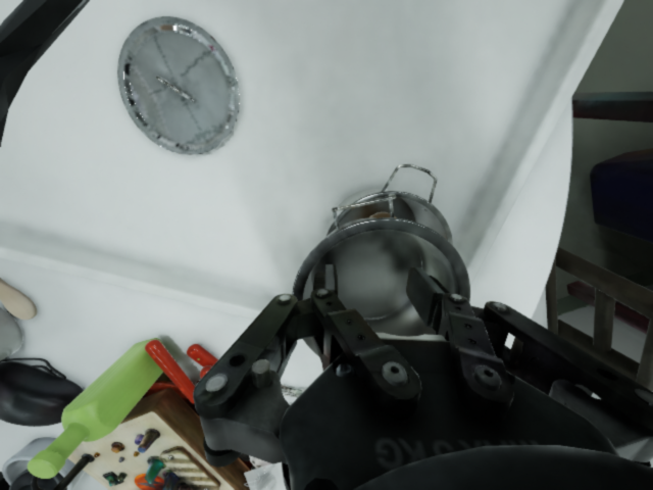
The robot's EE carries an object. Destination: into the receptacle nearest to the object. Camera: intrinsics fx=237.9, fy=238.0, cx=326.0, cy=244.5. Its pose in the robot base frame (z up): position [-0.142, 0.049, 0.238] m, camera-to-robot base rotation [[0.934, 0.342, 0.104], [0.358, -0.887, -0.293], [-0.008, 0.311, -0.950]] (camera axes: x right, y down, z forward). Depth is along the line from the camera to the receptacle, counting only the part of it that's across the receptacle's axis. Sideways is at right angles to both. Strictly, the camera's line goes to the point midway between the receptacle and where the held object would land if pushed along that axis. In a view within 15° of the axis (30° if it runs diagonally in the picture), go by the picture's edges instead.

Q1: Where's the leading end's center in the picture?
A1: x=367, y=273
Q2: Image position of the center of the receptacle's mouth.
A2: x=387, y=257
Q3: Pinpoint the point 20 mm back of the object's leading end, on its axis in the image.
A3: x=372, y=285
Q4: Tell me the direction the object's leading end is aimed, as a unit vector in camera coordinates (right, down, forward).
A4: [0.01, -0.30, 0.95]
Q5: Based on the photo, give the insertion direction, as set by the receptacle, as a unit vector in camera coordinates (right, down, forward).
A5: [0.01, -0.31, 0.95]
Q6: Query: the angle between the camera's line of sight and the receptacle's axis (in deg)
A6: 25.1
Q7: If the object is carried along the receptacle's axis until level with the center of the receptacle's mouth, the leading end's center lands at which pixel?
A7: x=367, y=272
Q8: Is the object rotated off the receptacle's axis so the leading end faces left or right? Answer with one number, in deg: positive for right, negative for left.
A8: -0.2
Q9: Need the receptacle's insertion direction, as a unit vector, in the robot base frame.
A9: [0.00, 0.00, -1.00]
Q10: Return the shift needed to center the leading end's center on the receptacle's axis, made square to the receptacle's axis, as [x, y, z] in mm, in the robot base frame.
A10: [8.9, 16.3, 0.0]
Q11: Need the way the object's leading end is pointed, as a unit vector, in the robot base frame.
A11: [0.00, -0.01, -1.00]
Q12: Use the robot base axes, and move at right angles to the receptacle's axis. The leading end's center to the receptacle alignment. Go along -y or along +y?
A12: +y
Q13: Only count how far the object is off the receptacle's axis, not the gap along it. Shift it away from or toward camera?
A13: Toward
